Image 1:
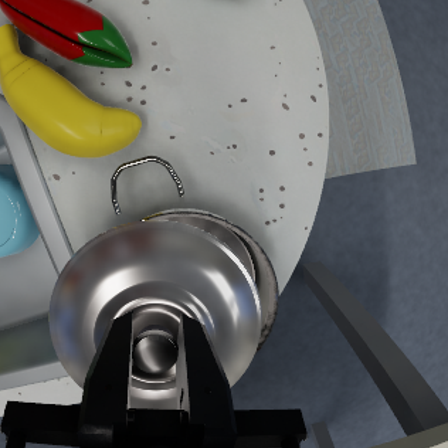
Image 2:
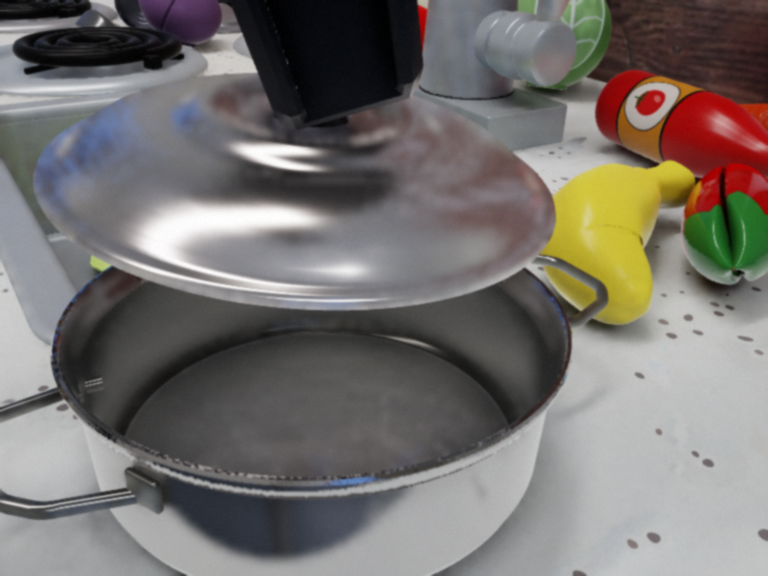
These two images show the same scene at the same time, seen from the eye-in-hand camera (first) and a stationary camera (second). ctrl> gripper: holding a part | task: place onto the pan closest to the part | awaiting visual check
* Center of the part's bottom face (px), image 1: (155, 328)
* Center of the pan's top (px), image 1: (183, 307)
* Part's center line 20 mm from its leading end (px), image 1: (155, 349)
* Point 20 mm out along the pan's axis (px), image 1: (183, 326)
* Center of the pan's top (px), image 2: (319, 308)
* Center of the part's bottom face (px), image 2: (306, 175)
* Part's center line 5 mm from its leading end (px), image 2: (307, 152)
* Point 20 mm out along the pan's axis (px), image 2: (317, 214)
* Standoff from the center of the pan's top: 23.0 mm
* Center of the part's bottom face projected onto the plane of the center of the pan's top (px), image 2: (308, 279)
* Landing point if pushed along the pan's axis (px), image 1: (158, 306)
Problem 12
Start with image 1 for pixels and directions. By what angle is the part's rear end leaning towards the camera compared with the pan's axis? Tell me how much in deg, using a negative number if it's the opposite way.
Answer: 4
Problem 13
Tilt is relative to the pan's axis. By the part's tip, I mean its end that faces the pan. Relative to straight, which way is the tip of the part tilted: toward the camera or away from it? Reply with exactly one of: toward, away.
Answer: away
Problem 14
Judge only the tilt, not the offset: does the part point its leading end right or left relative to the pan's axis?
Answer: Left
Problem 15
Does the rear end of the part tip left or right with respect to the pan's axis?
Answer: Right
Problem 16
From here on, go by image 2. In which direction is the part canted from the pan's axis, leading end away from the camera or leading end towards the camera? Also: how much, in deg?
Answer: Away, 3 degrees
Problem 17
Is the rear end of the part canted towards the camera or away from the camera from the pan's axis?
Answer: Towards
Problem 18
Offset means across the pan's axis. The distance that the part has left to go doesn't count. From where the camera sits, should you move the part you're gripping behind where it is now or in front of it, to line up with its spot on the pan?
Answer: In front
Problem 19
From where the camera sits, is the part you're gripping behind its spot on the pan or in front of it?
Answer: Behind
